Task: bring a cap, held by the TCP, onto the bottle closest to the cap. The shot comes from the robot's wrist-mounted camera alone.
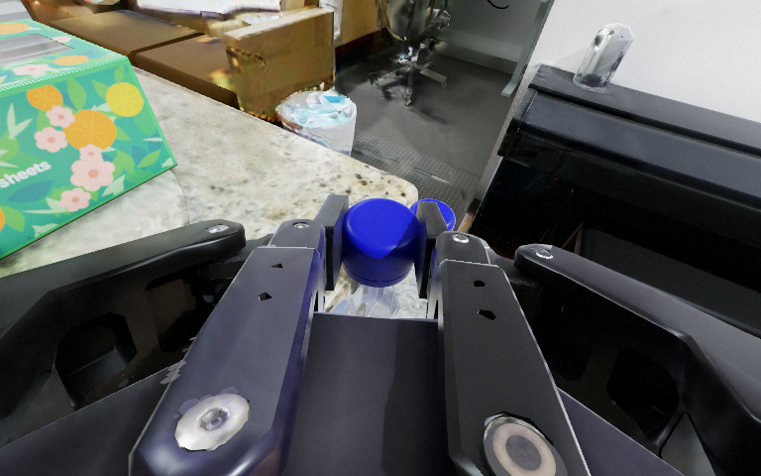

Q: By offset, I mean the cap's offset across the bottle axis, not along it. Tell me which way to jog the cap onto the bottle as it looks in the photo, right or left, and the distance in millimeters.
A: Right, 2.2 millimeters

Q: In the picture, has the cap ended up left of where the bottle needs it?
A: Yes

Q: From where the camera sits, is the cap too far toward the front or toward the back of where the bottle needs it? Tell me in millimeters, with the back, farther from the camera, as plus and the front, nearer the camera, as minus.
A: +2.6 mm
